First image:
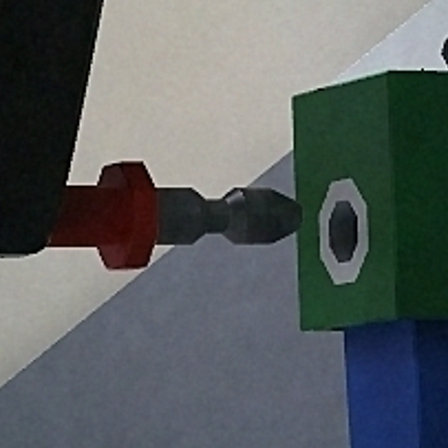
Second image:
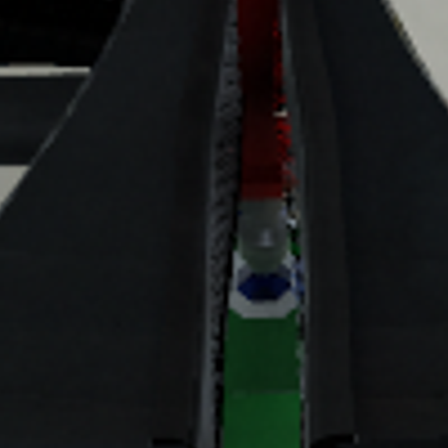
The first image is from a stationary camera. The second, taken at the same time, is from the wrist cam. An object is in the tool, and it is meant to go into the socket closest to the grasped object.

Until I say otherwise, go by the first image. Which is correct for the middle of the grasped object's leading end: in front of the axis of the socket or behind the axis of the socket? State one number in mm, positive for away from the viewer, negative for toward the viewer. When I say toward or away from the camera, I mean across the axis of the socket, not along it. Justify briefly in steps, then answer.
The first image: leading end at (298, 216), socket at (344, 231)
The second image: leading end at (264, 265), socket at (263, 280)
Let g be the gap along the axis, d the offset away from the first image's camera, and s the offset downward in the first image
s ≈ -1.6 mm
In the first image it looks 4.8 mm out along the axis: 0.89 g + 0.46 d = 4.8
In the second image it looks 0.2 mm across the axis (right is positive): 0.99 d + 0.11 s = 0.2
Solving: g = 5.2 mm, d = 0.4 mm
Final answer: 0.4
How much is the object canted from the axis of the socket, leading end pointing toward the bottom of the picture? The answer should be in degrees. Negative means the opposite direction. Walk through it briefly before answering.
Leading end at (298, 216)
20 mm back along its center line: (125, 216)
If it were straight, that would be at (126, 214)
The difference has a component of 1.8 px toward the bottom of the picture
At about 9.64 px/mm, that's 1.8 / 9.64 = 0.2 mm
Its tail end leans asin(0.2 / 20) = 1° that way, so its leading end points toward the top of the picture
Final answer: -1
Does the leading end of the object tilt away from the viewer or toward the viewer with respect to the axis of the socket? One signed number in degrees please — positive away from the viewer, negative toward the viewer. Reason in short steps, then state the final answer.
If it were straight, the object would be seen about 63° from end-on
It's seen about 64° from end-on
Its tail end leans 64 - 63 = 1° away from the viewer, so its leading end points toward the viewer
Final answer: -1
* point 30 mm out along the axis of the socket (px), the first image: (85, 229)
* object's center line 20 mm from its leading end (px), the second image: (261, 152)
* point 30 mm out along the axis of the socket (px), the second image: (253, 112)
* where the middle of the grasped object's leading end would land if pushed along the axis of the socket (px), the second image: (265, 291)
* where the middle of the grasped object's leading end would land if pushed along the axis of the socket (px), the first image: (342, 216)
